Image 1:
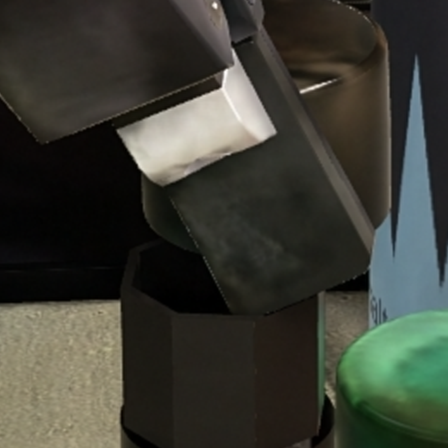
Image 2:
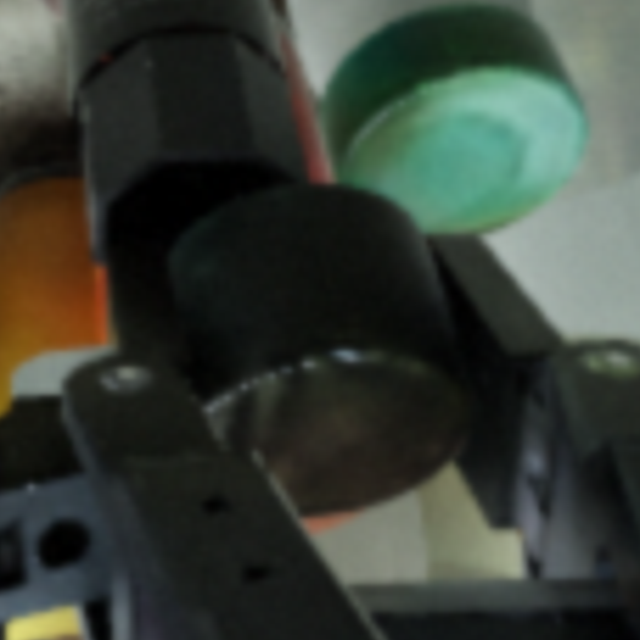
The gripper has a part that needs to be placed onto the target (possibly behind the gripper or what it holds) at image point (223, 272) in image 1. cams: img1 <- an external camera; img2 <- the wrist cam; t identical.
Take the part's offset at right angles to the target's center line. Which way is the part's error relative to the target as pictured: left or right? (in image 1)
Right
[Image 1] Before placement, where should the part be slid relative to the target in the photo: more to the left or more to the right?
It should be slid more to the left.
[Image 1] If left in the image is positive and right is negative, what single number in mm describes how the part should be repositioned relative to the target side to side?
+6.1 mm
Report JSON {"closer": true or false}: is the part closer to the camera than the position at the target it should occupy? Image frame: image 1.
{"closer": false}
